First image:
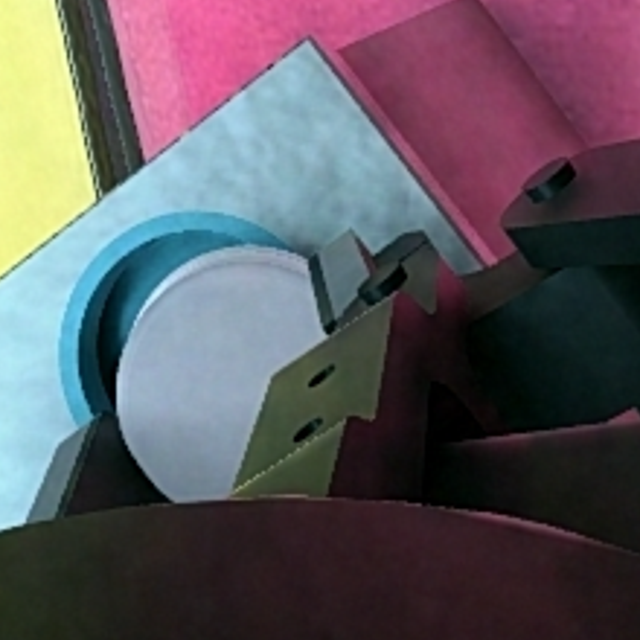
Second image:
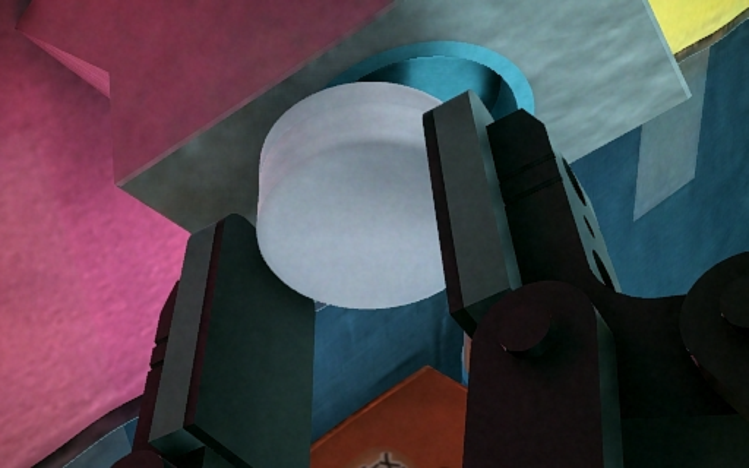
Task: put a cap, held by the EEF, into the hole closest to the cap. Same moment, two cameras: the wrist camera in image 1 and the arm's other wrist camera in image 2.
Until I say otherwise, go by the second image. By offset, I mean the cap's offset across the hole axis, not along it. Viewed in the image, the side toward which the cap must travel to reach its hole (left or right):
Right

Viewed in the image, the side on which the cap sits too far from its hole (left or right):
Left

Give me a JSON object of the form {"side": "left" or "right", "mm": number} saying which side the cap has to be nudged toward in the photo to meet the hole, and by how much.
{"side": "right", "mm": 8}

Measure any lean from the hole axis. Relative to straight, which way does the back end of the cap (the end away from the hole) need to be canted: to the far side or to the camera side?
Far side

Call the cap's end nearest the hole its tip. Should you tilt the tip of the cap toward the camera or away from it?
toward

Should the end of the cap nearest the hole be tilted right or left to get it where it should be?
left

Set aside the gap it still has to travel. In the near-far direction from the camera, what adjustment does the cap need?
Move it farther from the camera.

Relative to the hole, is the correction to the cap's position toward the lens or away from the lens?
Away from the lens
